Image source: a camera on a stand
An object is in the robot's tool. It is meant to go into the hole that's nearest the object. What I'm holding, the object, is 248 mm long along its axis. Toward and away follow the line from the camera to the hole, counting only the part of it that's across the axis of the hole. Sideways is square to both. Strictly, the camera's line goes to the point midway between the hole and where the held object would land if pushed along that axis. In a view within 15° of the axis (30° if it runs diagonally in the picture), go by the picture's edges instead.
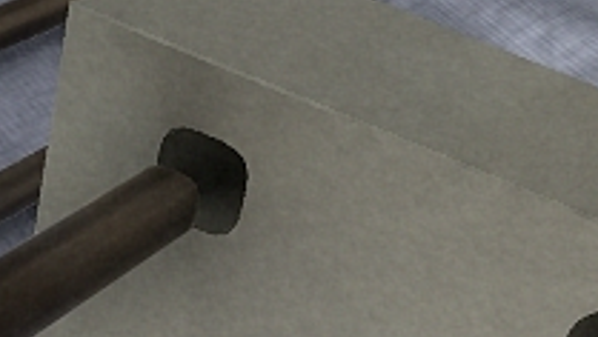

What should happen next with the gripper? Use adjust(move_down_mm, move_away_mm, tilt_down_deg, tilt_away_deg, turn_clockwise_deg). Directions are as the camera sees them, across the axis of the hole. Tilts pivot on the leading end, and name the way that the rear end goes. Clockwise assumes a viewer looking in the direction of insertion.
adjust(-0.1, -2.6, -3, -3, 0)
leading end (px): (173, 195)
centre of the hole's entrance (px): (199, 181)
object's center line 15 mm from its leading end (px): (82, 254)
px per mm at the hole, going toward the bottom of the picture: 10.4
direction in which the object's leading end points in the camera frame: [0.37, -0.41, 0.83]
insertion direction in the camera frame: [0.35, -0.35, 0.87]
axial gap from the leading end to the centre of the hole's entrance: 1 mm
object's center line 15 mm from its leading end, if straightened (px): (83, 242)
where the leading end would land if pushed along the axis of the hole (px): (181, 192)
